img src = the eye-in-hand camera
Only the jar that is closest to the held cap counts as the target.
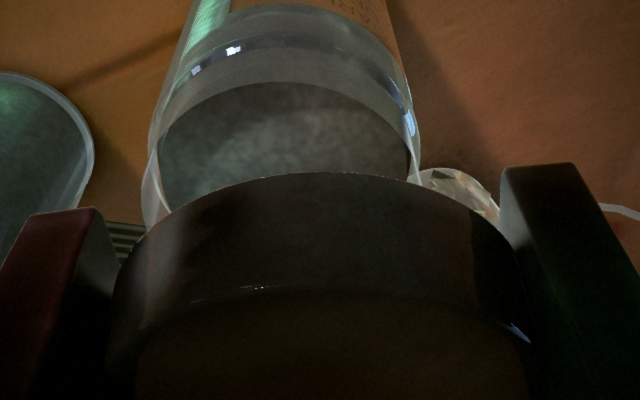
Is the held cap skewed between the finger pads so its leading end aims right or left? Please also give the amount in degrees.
1° right
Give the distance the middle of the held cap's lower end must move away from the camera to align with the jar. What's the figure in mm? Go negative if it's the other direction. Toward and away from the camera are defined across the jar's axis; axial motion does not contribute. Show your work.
Leading end at [321, 318], jar at [284, 178]
Gap along the axis ≈ 33.4 mm
Pushed straight on, it lands at [316, 161]
Its miss has a component of 16.5 px toward the camera
Scale that way ≈ 5.76 px/mm
Offset = 16.5 / 5.76 = 2.9 mm
So: 2.9
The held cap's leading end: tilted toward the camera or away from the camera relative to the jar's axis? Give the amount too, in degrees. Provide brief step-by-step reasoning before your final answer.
If it were straight, the held cap would be seen about 43° from end-on
It's seen about 54° from end-on
Its rear end leans 54 - 43 = 11° away from the camera, so its leading end points toward the camera
So: 11° toward
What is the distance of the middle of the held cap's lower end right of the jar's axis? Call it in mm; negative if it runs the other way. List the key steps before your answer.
Leading end at [321, 318], jar at [284, 178]
Gap along the axis ≈ 33.4 mm
Pushed straight on, it lands at [316, 161]
Its miss has a component of 32.1 px right
Scale that way ≈ 6.77 px/mm
Offset = 32.1 / 6.77 = 4.7 mm
So: 4.7
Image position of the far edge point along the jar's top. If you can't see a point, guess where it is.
[285, 274]
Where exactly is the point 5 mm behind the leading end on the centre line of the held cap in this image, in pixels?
[322, 357]
